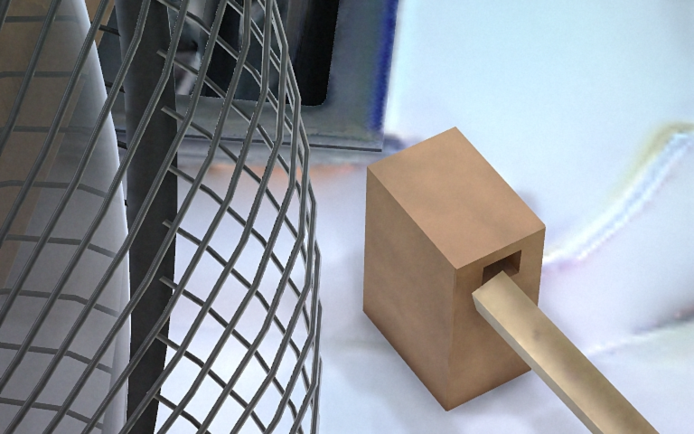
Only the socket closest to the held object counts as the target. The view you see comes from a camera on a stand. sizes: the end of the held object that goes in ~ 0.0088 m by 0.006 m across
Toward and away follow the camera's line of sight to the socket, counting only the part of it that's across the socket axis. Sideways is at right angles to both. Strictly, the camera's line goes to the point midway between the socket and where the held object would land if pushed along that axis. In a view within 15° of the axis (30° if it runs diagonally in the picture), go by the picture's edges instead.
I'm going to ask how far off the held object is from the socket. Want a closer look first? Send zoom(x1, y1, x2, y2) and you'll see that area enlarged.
zoom(420, 230, 590, 400)
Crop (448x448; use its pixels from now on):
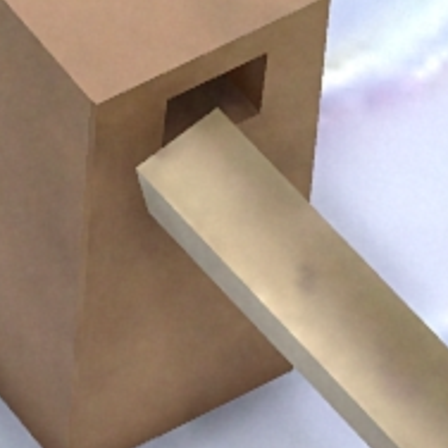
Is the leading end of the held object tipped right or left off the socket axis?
left
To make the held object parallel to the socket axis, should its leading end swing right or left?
right
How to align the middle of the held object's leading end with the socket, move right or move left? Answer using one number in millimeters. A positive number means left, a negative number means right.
-5
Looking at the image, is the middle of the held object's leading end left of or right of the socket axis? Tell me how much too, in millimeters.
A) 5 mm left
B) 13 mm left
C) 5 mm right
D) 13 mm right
A
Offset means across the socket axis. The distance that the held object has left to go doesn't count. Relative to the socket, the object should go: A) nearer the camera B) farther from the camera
B
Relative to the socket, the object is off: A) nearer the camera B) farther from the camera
A
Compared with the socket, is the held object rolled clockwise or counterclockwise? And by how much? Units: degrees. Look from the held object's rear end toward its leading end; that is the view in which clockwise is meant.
counterclockwise, 15°
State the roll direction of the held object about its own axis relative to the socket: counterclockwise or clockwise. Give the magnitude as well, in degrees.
counterclockwise, 15°
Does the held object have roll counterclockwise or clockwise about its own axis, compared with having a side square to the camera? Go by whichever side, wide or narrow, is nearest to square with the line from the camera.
clockwise
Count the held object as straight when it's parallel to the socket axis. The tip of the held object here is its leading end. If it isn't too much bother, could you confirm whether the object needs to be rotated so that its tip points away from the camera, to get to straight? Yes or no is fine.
No
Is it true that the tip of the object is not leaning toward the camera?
Yes
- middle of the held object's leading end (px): (181, 158)
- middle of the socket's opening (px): (214, 106)
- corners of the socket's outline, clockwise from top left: (164, 100), (268, 51), (262, 112), (160, 161)
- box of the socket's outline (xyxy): [160, 51, 268, 161]
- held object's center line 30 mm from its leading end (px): (399, 385)
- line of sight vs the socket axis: 58°
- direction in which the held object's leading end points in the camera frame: [-0.54, -0.58, 0.61]
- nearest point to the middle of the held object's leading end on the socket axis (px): (236, 131)
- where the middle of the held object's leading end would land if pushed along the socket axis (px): (159, 133)
